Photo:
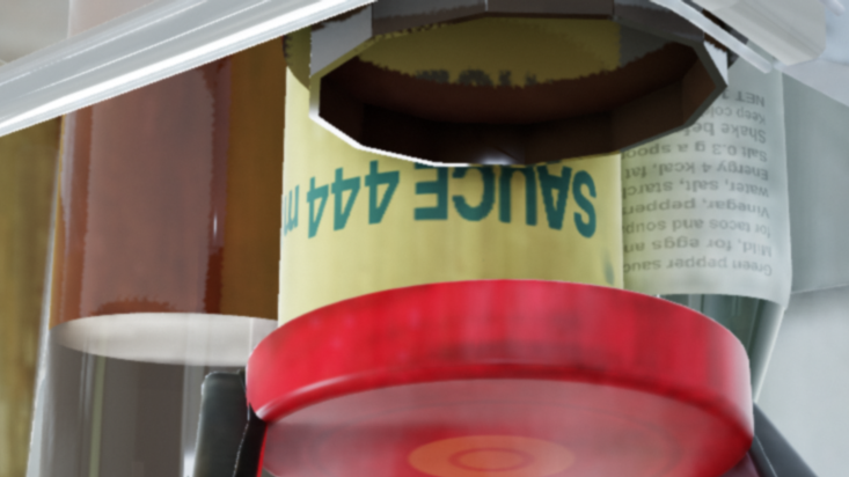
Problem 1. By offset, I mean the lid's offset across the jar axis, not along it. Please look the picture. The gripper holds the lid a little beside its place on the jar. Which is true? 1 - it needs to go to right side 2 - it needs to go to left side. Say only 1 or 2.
1
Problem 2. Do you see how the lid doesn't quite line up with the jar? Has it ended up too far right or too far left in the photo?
It's ended up too far left.
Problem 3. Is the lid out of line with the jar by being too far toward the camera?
Yes
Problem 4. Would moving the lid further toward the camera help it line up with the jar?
No
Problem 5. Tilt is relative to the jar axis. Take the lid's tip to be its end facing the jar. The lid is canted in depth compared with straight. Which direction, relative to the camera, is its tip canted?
Away from the camera
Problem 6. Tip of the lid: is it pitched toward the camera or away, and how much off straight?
Away, 12°
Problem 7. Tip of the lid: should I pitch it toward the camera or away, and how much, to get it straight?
Toward, 12°
